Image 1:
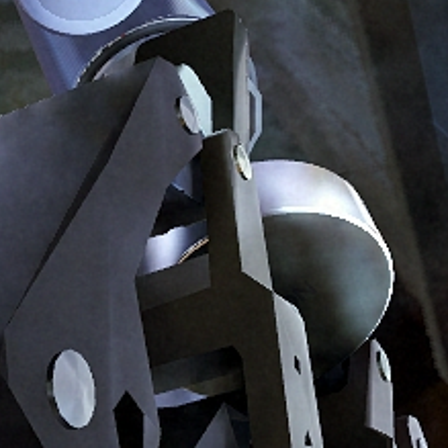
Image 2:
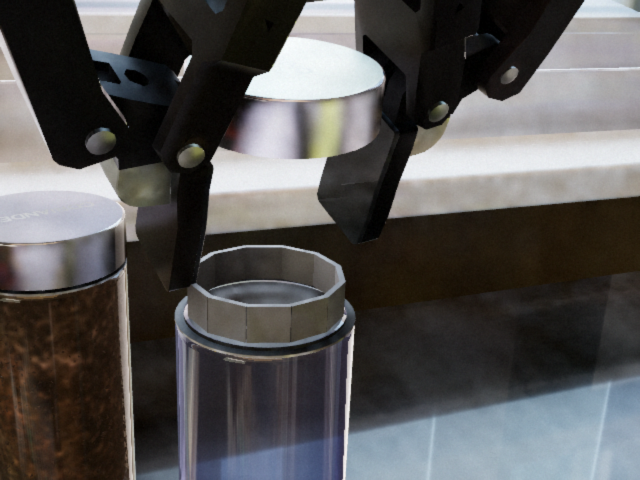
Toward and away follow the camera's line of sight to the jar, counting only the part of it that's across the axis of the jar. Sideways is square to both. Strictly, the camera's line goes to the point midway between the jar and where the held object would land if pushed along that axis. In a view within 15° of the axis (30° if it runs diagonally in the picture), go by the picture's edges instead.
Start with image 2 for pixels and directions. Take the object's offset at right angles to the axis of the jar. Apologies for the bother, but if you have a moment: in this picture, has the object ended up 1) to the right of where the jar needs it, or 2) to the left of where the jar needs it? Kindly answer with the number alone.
1

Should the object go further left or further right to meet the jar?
left

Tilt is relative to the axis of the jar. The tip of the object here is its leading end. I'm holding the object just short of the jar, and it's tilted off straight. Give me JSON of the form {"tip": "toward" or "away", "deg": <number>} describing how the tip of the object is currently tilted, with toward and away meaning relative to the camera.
{"tip": "away", "deg": 8.8}

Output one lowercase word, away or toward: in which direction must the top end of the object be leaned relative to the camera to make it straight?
away

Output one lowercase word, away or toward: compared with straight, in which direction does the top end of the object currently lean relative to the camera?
toward

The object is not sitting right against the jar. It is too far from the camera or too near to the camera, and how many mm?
Too far from the camera, by 1.2 mm.

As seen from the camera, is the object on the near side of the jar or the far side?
far

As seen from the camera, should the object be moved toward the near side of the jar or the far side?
near
